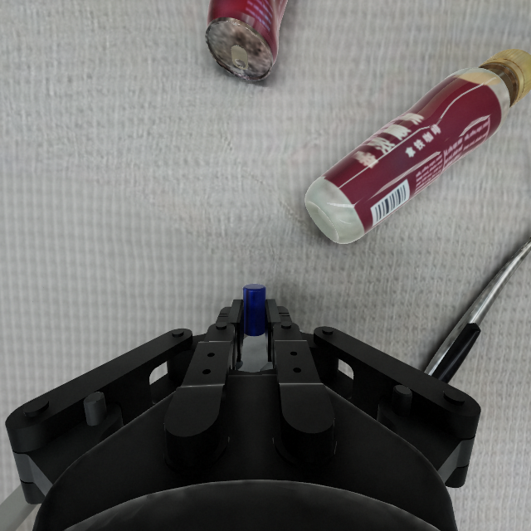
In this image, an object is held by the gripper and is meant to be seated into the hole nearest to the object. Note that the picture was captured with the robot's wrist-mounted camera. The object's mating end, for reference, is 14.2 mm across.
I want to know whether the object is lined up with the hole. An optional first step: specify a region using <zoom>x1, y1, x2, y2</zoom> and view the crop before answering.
<zoom>190, 240, 350, 400</zoom>
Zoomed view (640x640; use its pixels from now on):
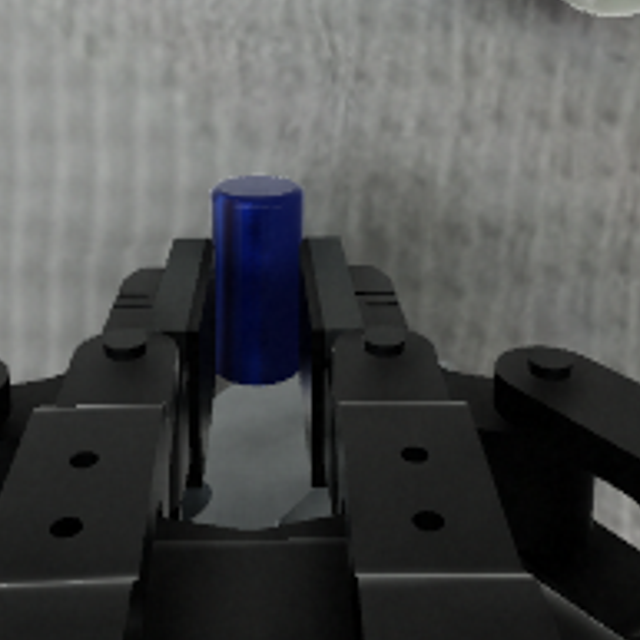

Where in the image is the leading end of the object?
(257, 365)

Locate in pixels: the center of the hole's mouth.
(152, 506)

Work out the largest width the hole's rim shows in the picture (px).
125

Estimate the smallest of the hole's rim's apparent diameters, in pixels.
54

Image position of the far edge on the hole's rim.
(150, 480)

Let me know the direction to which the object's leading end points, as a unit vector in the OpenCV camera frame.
[-0.01, 0.98, 0.19]

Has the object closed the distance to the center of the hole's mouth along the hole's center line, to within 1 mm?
No

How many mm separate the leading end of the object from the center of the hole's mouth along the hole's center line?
17.9 mm

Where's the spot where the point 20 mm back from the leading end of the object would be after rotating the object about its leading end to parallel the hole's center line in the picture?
(233, 246)

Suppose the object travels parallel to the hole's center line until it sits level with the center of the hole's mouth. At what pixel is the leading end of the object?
(278, 470)

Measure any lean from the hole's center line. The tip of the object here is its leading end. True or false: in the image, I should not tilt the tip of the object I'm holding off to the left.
True

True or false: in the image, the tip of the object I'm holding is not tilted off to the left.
False

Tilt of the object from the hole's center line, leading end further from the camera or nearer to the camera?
Further

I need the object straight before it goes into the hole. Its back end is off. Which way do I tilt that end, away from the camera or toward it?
Away from the camera.
